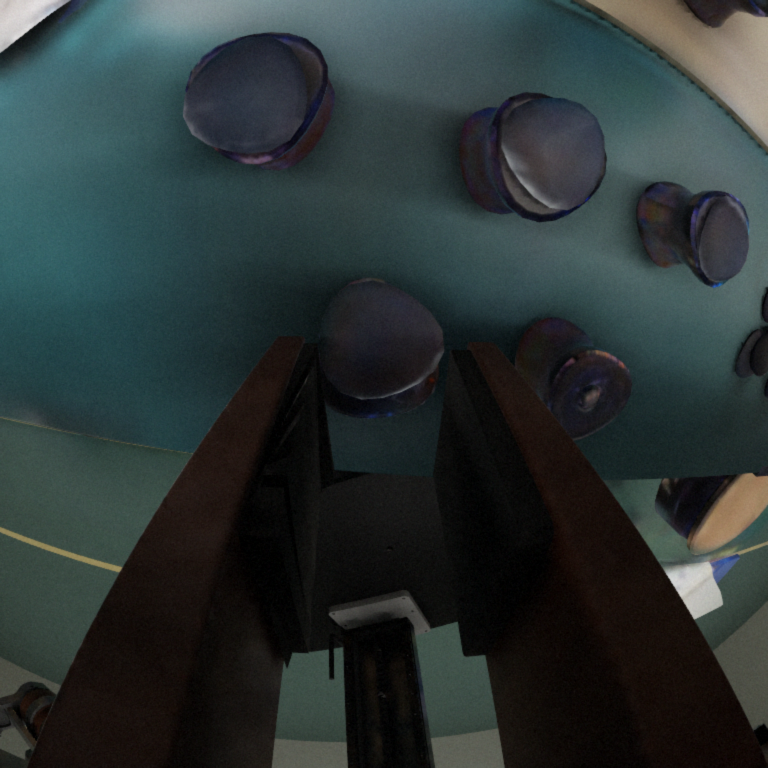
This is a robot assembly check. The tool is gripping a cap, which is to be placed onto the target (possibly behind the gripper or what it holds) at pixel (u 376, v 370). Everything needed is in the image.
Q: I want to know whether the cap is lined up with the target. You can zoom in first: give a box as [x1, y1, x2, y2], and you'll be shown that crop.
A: [160, 110, 530, 480]
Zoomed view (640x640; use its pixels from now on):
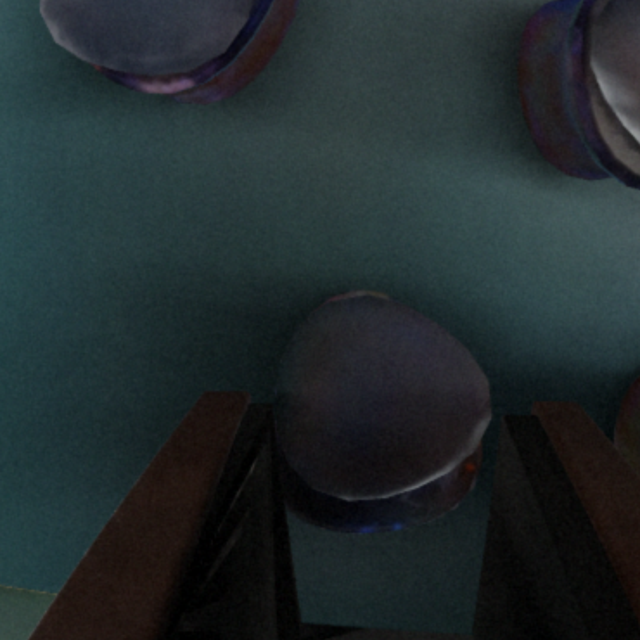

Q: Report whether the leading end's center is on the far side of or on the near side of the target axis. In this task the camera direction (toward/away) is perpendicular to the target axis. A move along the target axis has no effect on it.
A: Near side

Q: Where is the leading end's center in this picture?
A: (377, 401)

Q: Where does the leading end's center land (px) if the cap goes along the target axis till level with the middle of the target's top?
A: (373, 380)

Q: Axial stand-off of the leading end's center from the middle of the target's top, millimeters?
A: 6 mm

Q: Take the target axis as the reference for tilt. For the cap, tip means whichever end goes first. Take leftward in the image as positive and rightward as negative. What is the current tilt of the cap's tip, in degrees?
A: -3°

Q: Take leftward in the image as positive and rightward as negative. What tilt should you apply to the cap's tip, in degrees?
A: 3°

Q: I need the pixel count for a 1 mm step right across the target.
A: 9.6

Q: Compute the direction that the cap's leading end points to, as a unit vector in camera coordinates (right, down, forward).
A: [-0.03, -0.46, 0.89]

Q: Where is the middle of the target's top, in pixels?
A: (374, 450)

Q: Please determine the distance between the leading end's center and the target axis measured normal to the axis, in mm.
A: 8
